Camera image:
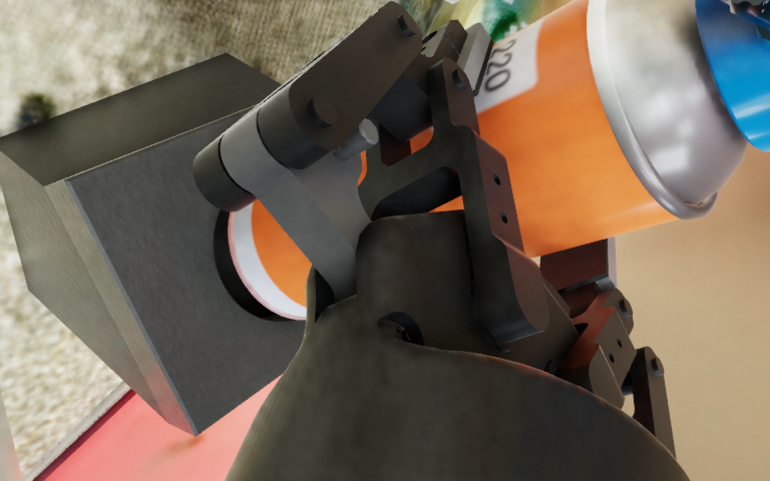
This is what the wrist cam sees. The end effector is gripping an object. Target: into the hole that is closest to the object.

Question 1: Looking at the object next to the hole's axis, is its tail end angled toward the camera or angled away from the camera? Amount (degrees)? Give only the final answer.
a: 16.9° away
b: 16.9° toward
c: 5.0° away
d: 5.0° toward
c
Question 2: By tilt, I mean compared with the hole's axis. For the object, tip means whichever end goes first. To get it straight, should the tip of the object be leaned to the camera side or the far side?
Lean it 5.0° to the far side.
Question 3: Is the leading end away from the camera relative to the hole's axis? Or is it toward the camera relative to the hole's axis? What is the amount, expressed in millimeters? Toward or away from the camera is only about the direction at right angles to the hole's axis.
0.0 mm
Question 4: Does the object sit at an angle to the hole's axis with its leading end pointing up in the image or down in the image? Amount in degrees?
12.7° down
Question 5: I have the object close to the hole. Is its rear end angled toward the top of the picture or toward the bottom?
Top
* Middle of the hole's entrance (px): (285, 244)
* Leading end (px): (294, 243)
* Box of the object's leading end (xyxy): [227, 170, 352, 320]
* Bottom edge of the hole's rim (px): (287, 321)
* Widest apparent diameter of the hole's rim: 154 px
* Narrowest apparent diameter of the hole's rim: 132 px
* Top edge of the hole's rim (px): (282, 167)
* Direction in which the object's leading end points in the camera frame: [-0.69, 0.25, 0.68]
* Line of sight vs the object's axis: 39.5°
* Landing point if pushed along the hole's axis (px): (285, 244)
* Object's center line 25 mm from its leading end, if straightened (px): (329, 242)
